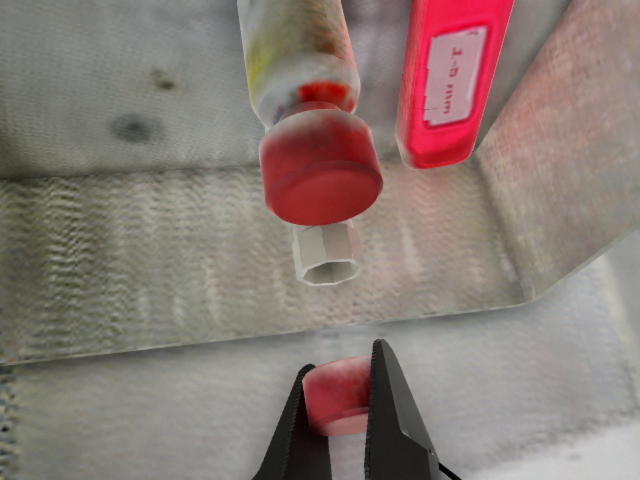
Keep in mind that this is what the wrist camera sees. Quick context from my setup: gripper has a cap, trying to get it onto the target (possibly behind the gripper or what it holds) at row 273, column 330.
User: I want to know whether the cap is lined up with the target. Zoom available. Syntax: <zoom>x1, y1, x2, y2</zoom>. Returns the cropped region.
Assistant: <zoom>220, 200, 450, 430</zoom>
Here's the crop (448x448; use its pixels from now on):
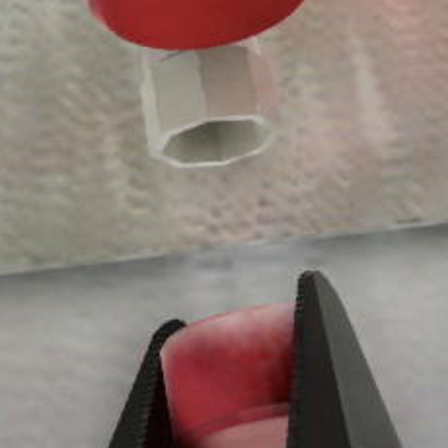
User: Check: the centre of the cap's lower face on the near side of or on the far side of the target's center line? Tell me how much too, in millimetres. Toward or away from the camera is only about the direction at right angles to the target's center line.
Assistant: Far side, 6.6 mm
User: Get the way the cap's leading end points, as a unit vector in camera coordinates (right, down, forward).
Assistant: [-0.16, -0.85, 0.51]
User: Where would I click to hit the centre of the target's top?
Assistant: [215, 142]
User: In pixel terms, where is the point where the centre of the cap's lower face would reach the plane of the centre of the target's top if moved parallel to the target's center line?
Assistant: [217, 160]
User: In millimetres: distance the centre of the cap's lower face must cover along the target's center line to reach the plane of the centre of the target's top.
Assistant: 24.2 mm
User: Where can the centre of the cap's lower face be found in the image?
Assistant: [248, 334]
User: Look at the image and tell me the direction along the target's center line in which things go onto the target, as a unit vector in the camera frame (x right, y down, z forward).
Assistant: [-0.15, -0.89, 0.43]
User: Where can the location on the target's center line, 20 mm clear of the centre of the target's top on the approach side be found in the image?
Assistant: [241, 290]
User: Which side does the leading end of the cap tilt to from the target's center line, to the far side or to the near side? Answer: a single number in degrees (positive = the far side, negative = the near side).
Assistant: 5
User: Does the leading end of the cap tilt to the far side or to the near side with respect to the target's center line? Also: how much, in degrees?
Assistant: Far side, 5°
